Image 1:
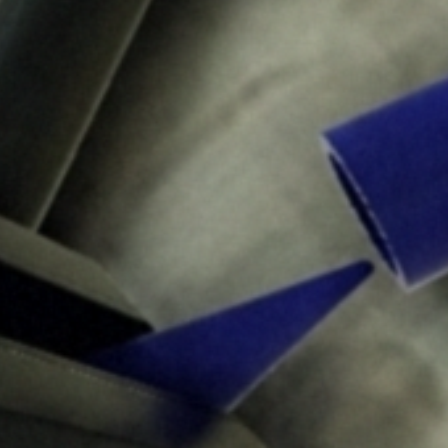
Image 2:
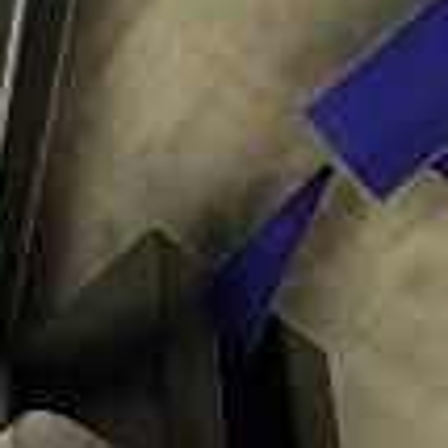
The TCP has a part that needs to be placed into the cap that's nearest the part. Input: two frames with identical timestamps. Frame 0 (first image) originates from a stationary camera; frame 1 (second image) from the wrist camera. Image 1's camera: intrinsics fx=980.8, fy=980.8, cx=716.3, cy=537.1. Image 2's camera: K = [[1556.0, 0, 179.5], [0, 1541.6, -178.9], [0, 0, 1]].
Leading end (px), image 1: (371, 264)
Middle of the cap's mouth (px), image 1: (363, 215)
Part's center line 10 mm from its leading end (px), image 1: (253, 336)
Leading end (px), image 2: (331, 164)
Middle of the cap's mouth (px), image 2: (340, 157)
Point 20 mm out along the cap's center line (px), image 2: (179, 297)
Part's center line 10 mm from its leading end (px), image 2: (270, 249)
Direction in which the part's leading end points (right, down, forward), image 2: [0.60, -0.79, 0.13]
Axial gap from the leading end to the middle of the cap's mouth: 1 mm
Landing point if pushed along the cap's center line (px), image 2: (339, 157)
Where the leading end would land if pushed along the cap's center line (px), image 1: (385, 257)

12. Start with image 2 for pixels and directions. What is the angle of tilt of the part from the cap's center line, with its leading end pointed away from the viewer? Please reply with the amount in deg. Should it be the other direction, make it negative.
1

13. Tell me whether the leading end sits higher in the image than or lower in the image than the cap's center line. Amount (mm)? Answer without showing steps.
0 mm

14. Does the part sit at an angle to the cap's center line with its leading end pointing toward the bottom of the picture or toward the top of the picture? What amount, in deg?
13 degrees up

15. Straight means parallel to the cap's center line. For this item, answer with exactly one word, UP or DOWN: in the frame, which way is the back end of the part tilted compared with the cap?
DOWN

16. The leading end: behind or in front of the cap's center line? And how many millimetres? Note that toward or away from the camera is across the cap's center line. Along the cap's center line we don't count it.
4 mm behind

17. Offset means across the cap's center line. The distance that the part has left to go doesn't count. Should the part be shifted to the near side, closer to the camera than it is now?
Yes
